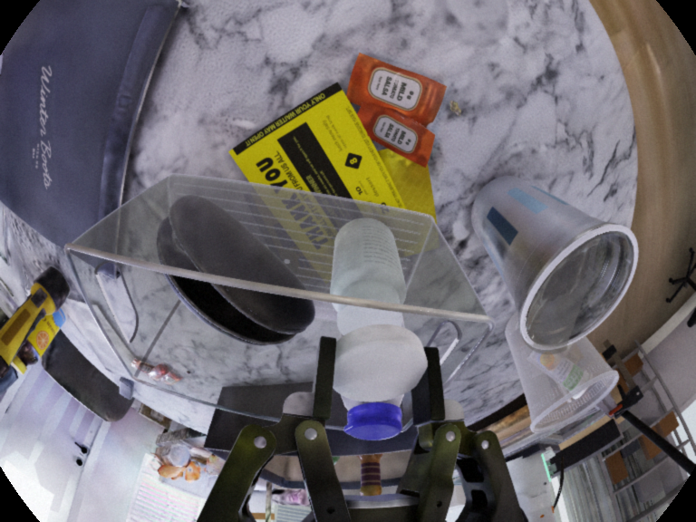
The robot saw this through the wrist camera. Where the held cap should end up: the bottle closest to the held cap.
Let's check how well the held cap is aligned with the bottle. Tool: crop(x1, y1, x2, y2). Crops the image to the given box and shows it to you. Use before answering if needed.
crop(280, 210, 470, 400)
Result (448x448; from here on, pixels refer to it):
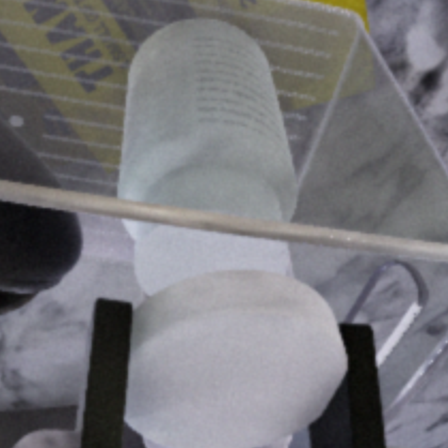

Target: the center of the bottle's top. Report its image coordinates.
[211, 267]

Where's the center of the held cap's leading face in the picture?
[226, 351]

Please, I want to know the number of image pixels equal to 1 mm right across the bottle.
3.8

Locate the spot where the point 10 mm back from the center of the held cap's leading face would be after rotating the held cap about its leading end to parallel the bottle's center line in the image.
[229, 391]

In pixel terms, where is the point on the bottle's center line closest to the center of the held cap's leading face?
[219, 386]

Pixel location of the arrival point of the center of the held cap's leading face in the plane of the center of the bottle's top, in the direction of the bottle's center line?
[216, 229]

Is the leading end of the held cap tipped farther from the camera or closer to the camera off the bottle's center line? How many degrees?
Farther, 5°

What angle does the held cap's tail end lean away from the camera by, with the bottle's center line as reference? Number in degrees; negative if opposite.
-5

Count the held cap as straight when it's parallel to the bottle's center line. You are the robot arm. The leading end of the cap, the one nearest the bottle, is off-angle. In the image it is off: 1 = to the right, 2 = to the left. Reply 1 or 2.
2

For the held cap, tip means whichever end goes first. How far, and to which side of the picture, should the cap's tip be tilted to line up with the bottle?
3° to the right

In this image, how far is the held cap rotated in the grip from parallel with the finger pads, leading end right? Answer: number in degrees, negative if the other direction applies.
-1

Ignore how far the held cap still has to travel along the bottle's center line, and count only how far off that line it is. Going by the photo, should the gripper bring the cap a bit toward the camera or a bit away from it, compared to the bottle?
A bit away from the camera, 13.6 mm.

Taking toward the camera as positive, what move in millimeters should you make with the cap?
-13.6 mm
